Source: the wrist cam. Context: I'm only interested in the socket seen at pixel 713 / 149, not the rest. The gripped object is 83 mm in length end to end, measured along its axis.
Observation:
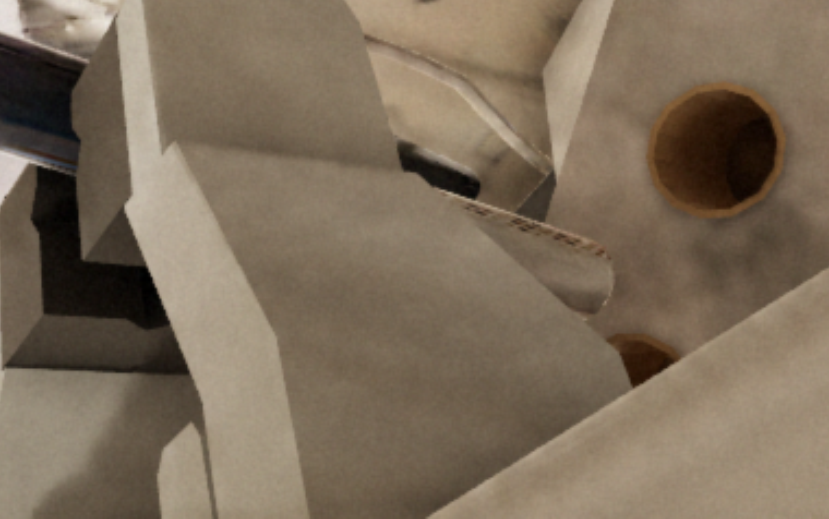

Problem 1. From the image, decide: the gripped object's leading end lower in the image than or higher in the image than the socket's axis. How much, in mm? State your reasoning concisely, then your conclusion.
Leading end at (594, 283), socket at (713, 149)
Gap along the axis ≈ 14.3 mm
Pushed straight in, it lands at (666, 286)
Its miss has a component of 142.4 px down in the image
Scale that way ≈ 9.95 px/mm
Offset = 142.4 / 9.95 = 14.3 mm
So: 14.3 mm lower

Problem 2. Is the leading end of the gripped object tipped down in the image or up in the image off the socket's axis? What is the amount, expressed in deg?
10° down

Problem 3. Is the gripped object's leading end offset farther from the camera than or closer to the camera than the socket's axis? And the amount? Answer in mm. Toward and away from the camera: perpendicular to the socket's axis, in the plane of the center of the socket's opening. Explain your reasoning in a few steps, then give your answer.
Leading end at (594, 283), socket at (713, 149)
Gap along the axis ≈ 14.3 mm
Pushed straight in, it lands at (666, 286)
Its miss has a component of 36.6 px farther from the camera
Scale that way ≈ 9.52 px/mm
Offset = 36.6 / 9.52 = 3.8 mm
So: 3.8 mm farther

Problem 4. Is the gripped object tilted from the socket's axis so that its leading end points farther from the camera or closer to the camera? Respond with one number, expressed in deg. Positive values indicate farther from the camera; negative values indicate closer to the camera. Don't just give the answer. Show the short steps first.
If it were straight, the gripped object would be seen about 30° from end-on
It's seen about 53° from end-on
Its back end leans 53 - 30 = 23° farther from the camera, so its leading end points closer to the camera
So: -23
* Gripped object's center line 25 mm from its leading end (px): (361, 211)
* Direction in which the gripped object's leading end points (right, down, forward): [0.90, 0.33, 0.30]
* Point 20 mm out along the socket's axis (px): (613, 127)
